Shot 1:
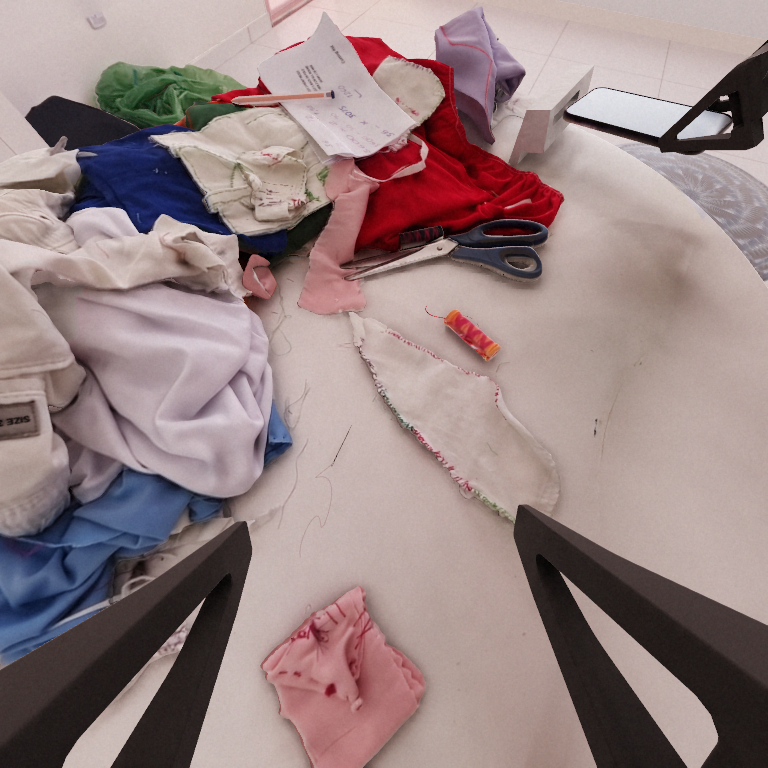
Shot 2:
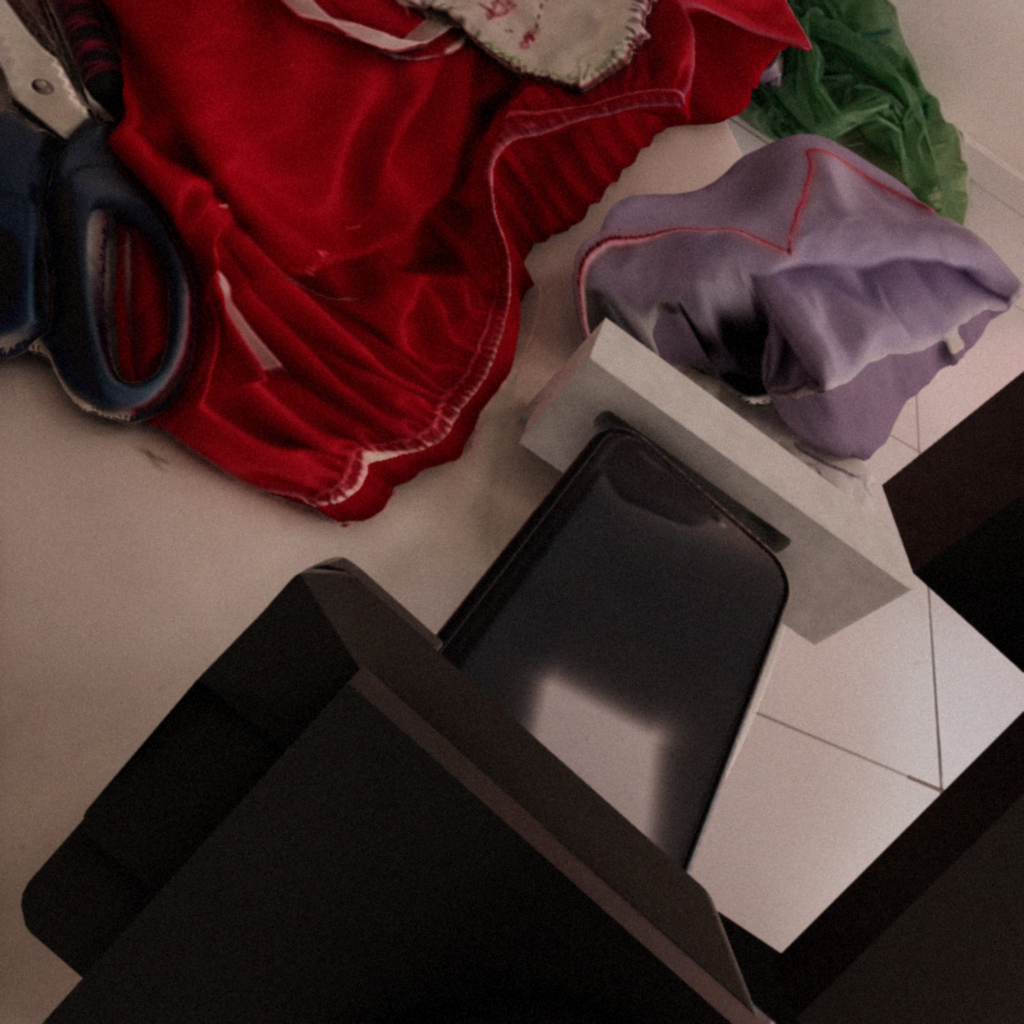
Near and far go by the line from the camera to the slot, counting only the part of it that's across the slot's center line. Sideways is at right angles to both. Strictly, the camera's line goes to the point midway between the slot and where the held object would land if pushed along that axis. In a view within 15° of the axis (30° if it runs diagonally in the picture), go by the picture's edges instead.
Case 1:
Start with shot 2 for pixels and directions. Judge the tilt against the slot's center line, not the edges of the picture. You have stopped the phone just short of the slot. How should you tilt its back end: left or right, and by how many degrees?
Right, 13°
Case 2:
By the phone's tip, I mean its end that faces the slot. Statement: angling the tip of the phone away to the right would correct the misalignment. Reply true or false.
false
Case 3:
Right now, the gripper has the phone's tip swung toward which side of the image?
Right
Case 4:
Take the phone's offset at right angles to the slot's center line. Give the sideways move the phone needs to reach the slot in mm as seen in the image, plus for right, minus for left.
-3.7 mm
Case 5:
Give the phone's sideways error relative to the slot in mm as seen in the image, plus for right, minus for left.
+3.7 mm
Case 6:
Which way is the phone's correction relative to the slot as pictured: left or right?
Left
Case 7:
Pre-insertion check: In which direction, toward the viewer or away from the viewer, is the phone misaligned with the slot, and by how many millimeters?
Toward the viewer, 4.1 mm
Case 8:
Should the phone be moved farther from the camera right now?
Yes
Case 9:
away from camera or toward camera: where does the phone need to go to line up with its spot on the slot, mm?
away from camera, 4.1 mm
